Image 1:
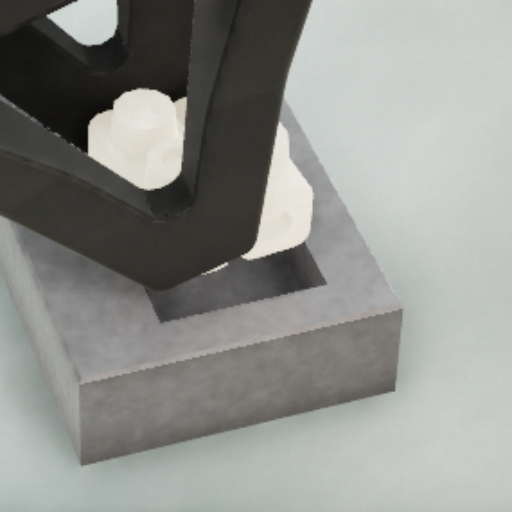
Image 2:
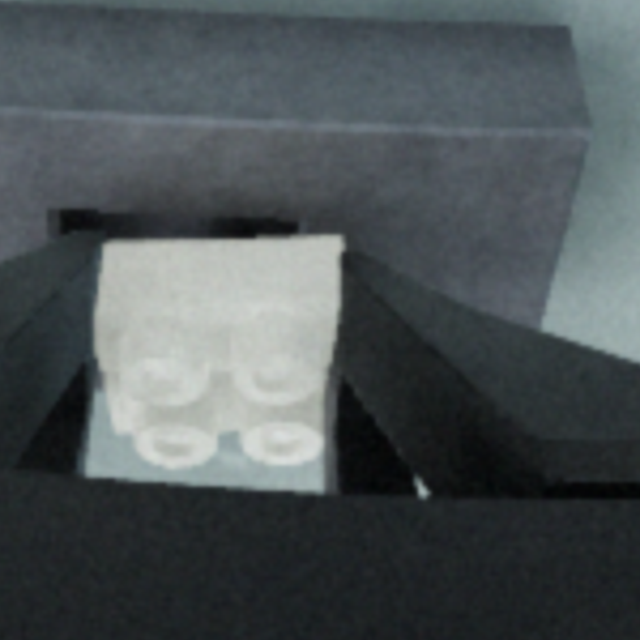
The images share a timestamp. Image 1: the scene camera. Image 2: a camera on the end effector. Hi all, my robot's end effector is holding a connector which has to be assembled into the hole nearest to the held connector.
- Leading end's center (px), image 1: (196, 206)
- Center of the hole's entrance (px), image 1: (211, 238)
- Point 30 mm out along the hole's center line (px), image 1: (216, 59)
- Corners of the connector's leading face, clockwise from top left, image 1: (88, 172), (228, 131), (307, 242), (162, 286)
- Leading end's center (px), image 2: (227, 297)
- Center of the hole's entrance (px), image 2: (175, 288)
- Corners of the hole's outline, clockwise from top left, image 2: (46, 208), (306, 220), (292, 359), (56, 348)
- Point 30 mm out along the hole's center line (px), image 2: (160, 541)
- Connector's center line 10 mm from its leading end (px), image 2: (224, 376)
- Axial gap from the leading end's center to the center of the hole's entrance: 1.0 mm
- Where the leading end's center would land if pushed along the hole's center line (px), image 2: (227, 289)
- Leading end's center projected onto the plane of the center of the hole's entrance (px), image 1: (196, 212)
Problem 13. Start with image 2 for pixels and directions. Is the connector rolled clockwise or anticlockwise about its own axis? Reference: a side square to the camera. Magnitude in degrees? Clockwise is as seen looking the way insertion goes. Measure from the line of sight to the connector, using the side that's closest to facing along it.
5° anticlockwise
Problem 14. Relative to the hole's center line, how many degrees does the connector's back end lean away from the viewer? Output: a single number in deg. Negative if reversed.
+1
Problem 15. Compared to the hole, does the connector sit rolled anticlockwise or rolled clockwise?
Anticlockwise
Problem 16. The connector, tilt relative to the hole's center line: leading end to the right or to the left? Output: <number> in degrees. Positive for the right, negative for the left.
0
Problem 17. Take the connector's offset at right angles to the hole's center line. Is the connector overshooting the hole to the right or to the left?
right
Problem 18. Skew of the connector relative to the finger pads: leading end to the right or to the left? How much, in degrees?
1° left
